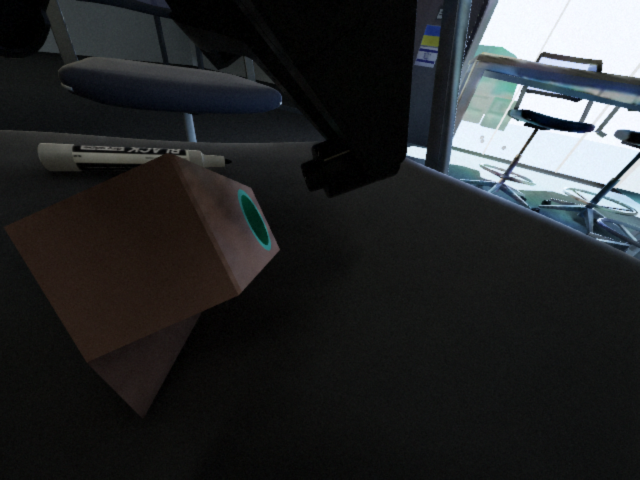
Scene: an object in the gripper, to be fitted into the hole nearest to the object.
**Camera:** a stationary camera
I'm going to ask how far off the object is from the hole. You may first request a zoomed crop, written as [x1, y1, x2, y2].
[210, 120, 410, 320]
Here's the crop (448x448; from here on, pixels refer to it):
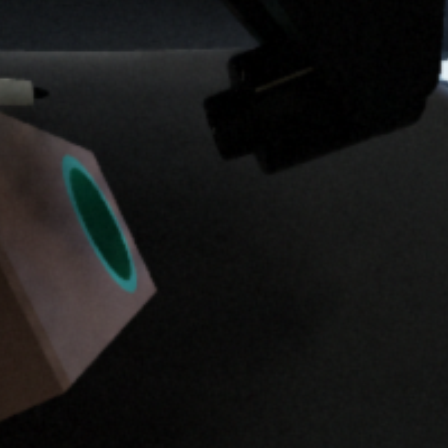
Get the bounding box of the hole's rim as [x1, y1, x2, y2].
[69, 167, 131, 280]
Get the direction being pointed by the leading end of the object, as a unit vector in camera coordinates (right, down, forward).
[-0.94, 0.34, -0.02]
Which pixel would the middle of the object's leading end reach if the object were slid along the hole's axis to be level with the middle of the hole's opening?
(84, 188)
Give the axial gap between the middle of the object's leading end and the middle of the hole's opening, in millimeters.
20.8 mm
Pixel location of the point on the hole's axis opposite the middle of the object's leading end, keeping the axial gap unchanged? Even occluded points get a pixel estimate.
(228, 168)
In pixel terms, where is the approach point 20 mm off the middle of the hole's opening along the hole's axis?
(223, 170)
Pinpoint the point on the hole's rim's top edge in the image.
(73, 167)
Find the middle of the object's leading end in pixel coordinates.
(212, 131)
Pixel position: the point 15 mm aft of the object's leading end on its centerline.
(307, 97)
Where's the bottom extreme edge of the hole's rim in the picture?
(130, 278)
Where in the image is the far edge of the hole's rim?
(113, 217)
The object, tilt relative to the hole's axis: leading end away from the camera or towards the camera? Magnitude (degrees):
Towards, 1 degree
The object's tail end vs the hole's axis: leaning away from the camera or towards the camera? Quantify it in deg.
Away, 1 degree
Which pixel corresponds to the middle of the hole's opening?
(102, 224)
